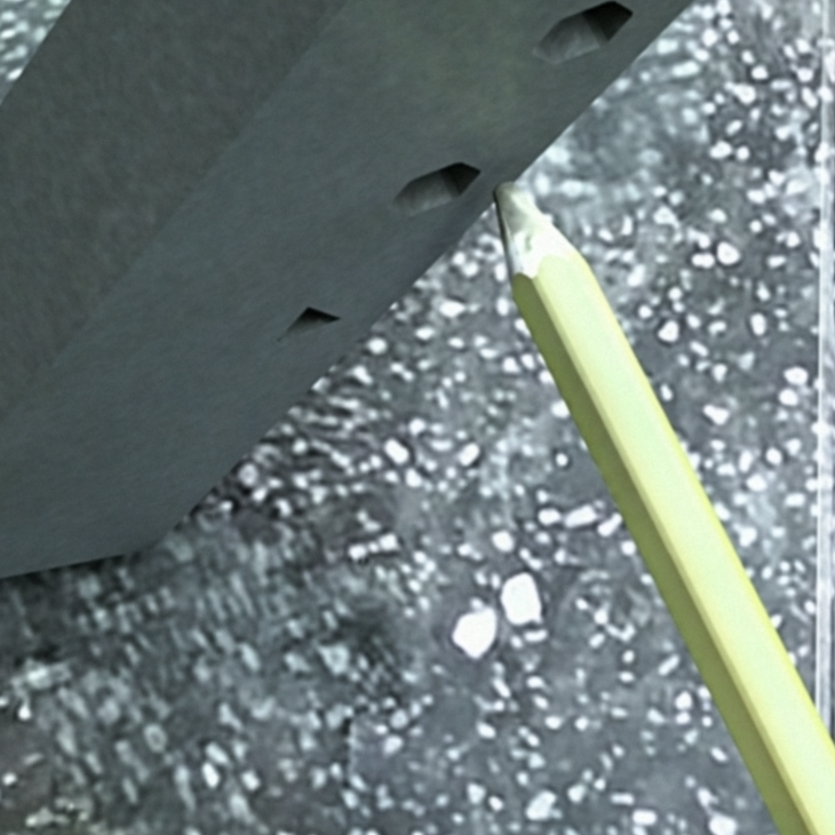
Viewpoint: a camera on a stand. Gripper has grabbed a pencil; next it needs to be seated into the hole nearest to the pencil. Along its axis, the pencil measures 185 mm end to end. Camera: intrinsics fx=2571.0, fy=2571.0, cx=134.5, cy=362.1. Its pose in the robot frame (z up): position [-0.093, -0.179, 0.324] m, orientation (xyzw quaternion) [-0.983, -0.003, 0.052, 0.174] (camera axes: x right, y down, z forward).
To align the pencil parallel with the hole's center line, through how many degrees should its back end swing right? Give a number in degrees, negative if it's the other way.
-1
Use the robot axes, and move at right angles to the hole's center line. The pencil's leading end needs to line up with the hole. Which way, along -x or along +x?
-x
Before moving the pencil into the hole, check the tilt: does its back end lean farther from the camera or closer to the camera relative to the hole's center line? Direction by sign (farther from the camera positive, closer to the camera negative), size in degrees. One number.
1
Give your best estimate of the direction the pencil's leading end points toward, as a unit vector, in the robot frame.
[-0.40, 0.92, 0.01]
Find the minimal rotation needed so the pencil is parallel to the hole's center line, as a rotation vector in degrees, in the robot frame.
[-1, 0, -1]
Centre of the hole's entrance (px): (434, 189)
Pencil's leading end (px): (501, 185)
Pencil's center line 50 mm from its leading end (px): (723, 625)
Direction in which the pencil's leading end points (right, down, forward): [-0.37, -0.86, 0.35]
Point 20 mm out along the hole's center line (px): (514, 358)
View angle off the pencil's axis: 70 degrees
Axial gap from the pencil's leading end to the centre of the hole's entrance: 2.4 mm
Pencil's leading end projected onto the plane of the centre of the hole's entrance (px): (491, 165)
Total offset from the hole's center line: 6.4 mm
